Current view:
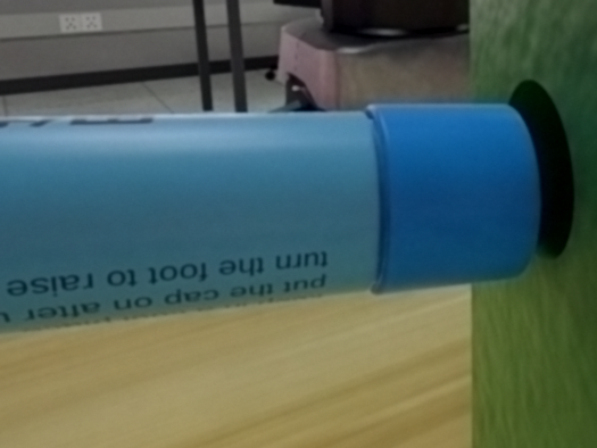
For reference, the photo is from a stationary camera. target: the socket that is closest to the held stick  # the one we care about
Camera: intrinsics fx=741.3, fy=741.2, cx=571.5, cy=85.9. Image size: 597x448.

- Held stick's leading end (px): (508, 190)
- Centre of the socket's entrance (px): (535, 169)
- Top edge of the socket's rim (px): (523, 78)
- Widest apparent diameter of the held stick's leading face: 174 px
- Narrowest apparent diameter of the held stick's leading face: 61 px
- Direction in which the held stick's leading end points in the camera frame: [0.90, 0.00, 0.43]
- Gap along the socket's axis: 4.4 mm
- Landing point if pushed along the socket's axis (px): (535, 186)
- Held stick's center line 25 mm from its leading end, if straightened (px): (336, 214)
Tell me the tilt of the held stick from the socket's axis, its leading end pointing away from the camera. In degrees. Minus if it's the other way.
1
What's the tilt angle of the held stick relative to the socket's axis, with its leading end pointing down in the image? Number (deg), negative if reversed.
4
